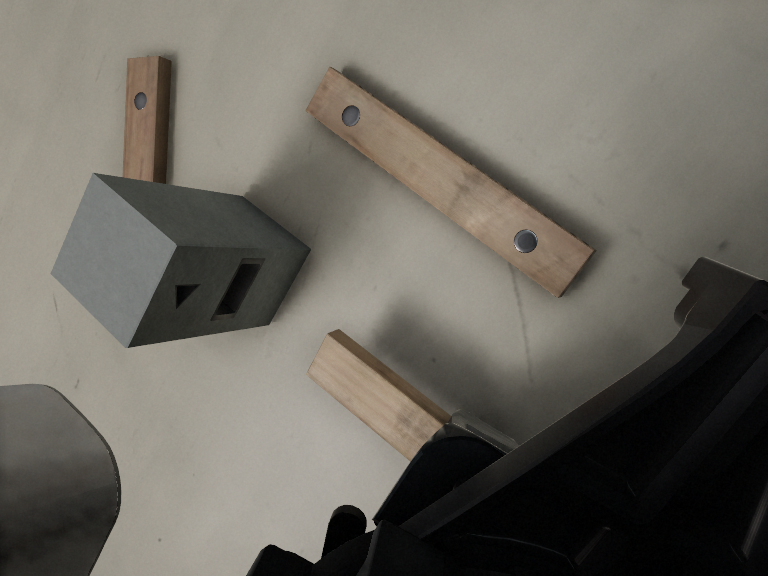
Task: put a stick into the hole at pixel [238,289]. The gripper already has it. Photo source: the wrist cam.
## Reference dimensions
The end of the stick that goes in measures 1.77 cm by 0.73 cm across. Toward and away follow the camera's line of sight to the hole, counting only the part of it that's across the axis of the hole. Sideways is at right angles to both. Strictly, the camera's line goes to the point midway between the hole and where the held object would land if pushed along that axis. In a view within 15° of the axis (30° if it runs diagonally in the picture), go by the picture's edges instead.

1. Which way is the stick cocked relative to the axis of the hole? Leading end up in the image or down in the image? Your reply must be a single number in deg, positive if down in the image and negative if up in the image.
1
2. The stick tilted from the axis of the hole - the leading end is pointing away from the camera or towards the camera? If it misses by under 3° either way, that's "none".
none
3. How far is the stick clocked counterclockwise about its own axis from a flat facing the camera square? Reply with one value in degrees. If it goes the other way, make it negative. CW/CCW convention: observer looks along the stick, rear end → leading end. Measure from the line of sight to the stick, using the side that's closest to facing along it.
33
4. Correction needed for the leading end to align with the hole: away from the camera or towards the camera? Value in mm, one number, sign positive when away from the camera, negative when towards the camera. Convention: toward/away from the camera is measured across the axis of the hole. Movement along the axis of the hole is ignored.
-9.9
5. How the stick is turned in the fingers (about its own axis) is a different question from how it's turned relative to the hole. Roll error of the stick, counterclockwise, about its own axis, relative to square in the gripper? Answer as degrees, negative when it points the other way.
8
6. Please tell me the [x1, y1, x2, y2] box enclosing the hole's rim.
[214, 263, 261, 315]
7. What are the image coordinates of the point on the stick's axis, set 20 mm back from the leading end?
(367, 388)
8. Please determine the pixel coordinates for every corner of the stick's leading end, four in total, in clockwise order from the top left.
(326, 332), (338, 327), (317, 368), (305, 374)
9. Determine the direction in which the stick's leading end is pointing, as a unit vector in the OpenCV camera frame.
[-0.77, -0.55, 0.33]
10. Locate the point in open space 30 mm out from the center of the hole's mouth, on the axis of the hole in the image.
(301, 343)
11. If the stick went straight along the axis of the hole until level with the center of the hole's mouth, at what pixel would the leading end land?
(253, 293)
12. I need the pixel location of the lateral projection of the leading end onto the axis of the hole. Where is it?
(308, 349)
